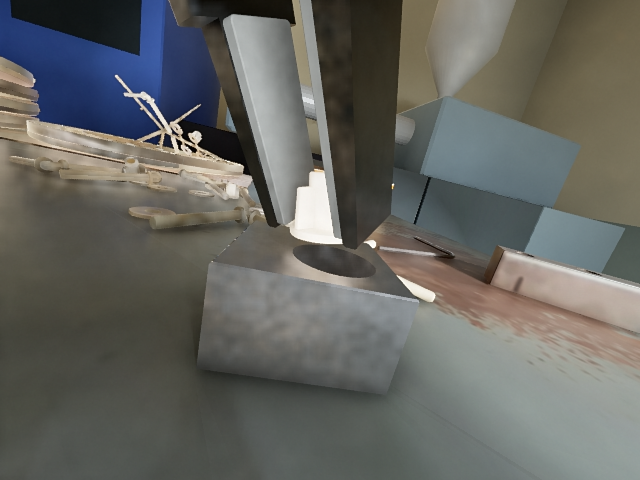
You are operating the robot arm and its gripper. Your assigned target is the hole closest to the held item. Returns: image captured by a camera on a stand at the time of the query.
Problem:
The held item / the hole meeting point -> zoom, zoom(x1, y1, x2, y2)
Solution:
zoom(220, 150, 390, 320)
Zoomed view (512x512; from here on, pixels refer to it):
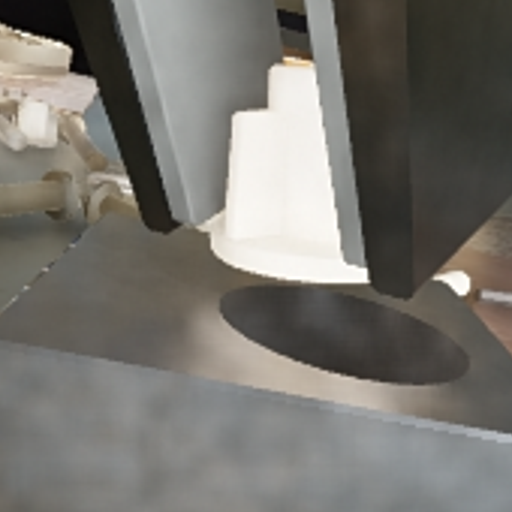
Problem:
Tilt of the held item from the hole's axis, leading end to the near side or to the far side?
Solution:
far side
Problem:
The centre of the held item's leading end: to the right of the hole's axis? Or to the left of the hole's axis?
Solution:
left
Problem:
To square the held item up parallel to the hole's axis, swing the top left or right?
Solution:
right
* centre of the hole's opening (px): [344, 328]
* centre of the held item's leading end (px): [323, 249]
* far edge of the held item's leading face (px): [331, 224]
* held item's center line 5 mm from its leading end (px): [326, 202]
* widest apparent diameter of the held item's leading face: 227 px
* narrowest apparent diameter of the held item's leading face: 60 px
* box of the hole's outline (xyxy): [219, 284, 470, 385]
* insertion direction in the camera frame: [-0.22, 0.94, 0.25]
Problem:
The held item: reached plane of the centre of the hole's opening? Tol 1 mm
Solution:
no
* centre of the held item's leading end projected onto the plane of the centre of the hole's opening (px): [307, 319]
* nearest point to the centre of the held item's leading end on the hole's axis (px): [362, 257]
